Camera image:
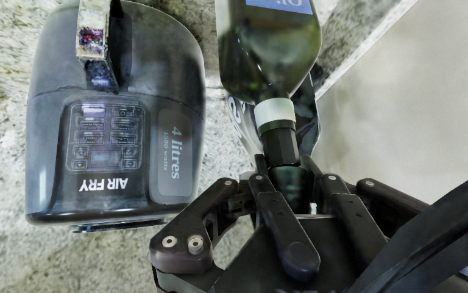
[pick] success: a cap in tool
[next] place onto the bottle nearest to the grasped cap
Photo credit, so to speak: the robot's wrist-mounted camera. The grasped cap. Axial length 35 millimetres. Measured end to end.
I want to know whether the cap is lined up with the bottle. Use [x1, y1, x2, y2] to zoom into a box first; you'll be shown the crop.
[250, 130, 350, 230]
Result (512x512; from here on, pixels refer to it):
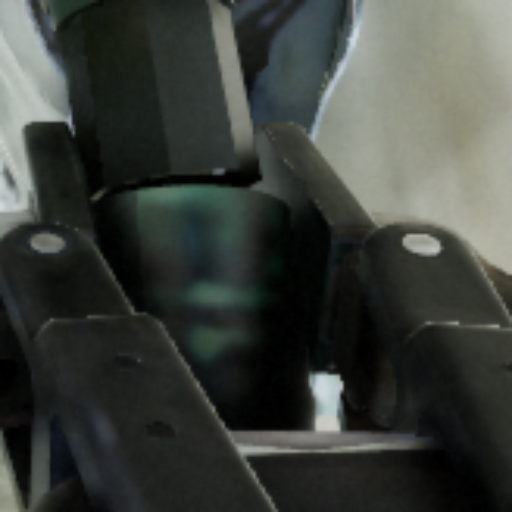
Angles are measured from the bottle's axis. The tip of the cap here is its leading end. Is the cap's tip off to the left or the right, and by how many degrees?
The right, 4°
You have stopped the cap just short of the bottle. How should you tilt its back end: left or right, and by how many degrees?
Right, 4°
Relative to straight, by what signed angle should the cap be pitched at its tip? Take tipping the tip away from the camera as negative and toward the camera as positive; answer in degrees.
+6°
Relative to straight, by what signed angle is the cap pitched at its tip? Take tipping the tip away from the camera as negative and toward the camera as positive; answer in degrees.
-6°
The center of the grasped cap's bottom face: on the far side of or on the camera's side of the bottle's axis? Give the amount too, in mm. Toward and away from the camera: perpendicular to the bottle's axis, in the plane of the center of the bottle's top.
Unclear from this view: probably between 5.0 mm to the camera's side and 5.0 mm to the far side. I'd look again from closer, or from another side.
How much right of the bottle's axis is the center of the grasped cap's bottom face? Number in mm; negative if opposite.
+0.3
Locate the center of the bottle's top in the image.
[170, 191]
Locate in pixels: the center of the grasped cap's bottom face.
[177, 218]
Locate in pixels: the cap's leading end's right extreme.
[290, 211]
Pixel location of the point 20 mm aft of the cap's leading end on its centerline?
[189, 360]
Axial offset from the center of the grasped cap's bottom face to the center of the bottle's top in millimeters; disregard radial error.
4.0 mm
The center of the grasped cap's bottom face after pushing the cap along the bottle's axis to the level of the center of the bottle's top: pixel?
[173, 190]
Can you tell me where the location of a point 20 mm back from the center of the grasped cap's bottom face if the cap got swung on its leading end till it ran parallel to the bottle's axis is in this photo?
[201, 361]
